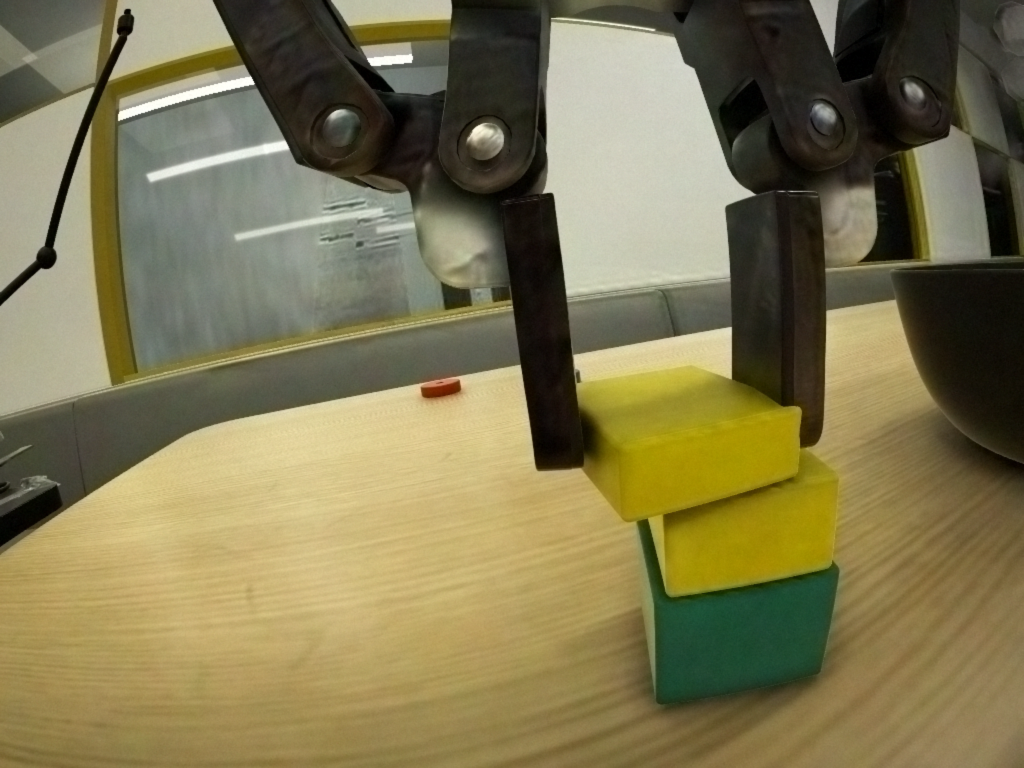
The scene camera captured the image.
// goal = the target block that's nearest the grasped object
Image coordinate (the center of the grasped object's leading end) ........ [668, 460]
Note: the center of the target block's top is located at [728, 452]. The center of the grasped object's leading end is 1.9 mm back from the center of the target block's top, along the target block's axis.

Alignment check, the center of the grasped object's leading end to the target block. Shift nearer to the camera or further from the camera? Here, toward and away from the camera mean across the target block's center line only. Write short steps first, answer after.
Leading end at [668, 460], target block at [728, 452]
Gap along the axis ≈ 1.9 mm
Pushed straight on, it lands at [668, 472]
Its miss has a component of 15.2 px nearer to the camera
Scale that way ≈ 2.14 px/mm
Offset = 15.2 / 2.14 = 7.1 mm
So: further
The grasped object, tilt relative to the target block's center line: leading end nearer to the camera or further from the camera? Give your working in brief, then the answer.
If it were straight, the grasped object would be seen about 70° from end-on
It's seen about 67° from end-on
Its top leans 70 - 67 = 3° nearer to the camera, so its leading end points further from the camera
So: further
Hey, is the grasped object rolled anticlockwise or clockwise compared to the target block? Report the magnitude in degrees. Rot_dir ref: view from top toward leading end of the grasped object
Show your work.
Across its leading end, its midline runs from [585, 478] to [740, 443]
Matched to the target block, that would run from [580, 467] to [751, 452]
So it's rolled about 17° anticlockwise
So: 17° anticlockwise
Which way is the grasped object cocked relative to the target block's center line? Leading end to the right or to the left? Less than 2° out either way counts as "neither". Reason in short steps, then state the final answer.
Leading end at [668, 460]
10 mm back along its center line: [666, 400]
If it were straight, that would be at [663, 399]
The difference has a component of 3.6 px to the right
At about 6.43 px/mm, that's 3.6 / 6.43 = 0.6 mm
Its top leans asin(0.6 / 10) = 3° that way, so its leading end points to the left
So: left
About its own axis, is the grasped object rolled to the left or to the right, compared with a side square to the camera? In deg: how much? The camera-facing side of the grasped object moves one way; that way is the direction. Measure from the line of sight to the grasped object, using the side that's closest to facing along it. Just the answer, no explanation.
26° right
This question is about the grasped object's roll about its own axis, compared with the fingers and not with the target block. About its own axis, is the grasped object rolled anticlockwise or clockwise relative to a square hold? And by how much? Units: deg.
15° anticlockwise
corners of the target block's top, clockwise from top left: [638, 436], [770, 417], [843, 472], [662, 503]
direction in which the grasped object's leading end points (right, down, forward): [0.12, 0.97, 0.23]
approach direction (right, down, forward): [0.15, 0.97, 0.16]
